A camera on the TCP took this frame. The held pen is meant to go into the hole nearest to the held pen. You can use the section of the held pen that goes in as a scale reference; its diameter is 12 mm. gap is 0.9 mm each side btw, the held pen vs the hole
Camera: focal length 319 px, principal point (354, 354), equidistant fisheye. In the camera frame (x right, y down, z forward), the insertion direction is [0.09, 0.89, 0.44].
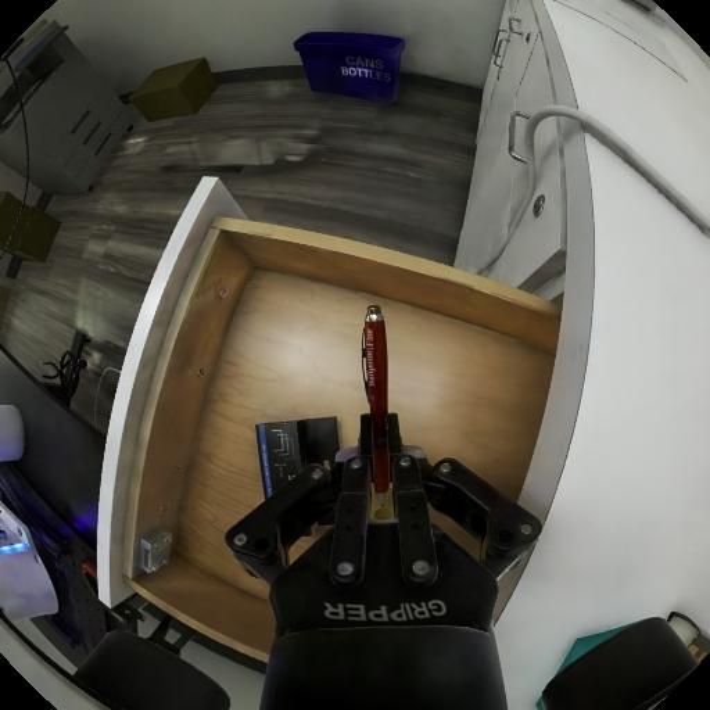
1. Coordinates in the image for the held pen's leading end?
(382, 506)
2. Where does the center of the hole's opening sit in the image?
(383, 515)
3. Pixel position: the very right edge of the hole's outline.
(392, 514)
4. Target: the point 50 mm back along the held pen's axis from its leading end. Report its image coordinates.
(380, 444)
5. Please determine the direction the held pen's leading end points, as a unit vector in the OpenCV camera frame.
[0.06, 0.97, 0.22]
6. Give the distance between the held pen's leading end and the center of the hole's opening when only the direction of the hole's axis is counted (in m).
0.0089 m
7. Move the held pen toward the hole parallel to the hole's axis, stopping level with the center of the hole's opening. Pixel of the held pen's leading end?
(382, 513)
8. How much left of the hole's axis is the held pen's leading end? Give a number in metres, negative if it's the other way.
0.0002
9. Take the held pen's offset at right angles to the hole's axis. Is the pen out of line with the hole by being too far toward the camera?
No
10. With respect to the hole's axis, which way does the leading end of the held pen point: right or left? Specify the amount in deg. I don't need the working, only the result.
Left, 1.3 degrees
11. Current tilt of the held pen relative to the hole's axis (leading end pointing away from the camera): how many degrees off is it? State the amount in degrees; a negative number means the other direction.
-13.6
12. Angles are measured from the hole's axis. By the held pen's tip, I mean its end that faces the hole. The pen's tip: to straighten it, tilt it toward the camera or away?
Away, by 13.6°.
